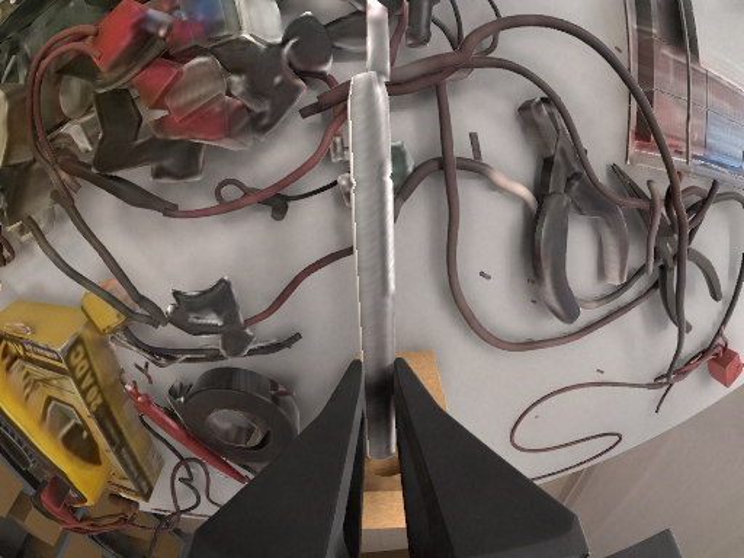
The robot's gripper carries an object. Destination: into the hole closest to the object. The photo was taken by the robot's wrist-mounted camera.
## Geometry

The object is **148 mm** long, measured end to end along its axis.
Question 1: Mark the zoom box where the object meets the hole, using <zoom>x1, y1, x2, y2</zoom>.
<zoom>320, 360, 470, 510</zoom>
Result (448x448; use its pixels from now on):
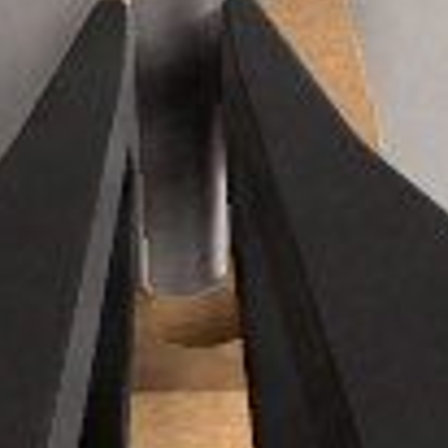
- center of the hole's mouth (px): [199, 315]
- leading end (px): [182, 288]
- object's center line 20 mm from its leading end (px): [178, 183]
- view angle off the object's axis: 38°
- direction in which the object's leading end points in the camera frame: [0.04, 0.92, 0.38]
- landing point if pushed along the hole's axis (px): [182, 298]
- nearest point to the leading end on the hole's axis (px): [199, 305]
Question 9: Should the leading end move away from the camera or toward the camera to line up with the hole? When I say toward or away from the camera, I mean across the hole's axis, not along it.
toward
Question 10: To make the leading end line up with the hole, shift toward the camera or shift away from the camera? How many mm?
3 mm toward
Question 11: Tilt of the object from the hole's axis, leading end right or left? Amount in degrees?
0°
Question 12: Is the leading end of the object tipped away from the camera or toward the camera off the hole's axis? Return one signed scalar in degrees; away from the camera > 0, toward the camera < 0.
-3
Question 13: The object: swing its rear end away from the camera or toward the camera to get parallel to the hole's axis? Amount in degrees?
3° toward
